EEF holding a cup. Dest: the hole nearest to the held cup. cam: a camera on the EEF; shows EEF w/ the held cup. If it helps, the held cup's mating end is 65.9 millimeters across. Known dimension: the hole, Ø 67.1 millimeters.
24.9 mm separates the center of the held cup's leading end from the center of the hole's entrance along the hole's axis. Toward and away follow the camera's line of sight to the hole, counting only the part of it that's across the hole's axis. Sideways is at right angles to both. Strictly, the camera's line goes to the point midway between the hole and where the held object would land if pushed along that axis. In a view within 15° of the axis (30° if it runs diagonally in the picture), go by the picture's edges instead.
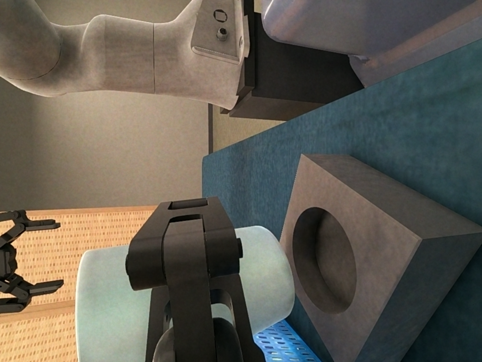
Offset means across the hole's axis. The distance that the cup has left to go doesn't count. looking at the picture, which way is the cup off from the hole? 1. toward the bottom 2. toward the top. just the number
1
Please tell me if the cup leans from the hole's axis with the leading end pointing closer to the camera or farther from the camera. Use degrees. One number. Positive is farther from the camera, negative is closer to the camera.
3
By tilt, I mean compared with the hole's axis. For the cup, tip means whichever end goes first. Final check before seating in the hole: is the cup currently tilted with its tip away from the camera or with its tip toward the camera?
It is tilted with its tip 3° away from the camera.
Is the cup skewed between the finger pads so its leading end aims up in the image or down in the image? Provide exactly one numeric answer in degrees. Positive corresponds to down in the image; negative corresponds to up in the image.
-1
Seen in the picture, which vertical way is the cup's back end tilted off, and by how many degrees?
Down, 9°
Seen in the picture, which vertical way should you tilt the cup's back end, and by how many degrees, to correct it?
Up, 9°
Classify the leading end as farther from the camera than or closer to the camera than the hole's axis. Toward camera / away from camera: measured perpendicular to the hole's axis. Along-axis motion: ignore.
farther
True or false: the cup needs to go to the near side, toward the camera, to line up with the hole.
True
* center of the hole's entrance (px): (318,257)
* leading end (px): (270,268)
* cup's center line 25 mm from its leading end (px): (238,279)
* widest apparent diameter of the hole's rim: 110 px
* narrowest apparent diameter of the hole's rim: 60 px
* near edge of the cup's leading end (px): (291,265)
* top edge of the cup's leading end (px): (258,227)
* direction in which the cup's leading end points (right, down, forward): [0.91, -0.14, 0.40]
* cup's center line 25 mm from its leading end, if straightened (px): (236,273)
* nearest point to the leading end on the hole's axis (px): (284,262)
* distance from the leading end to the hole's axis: 24.6 mm
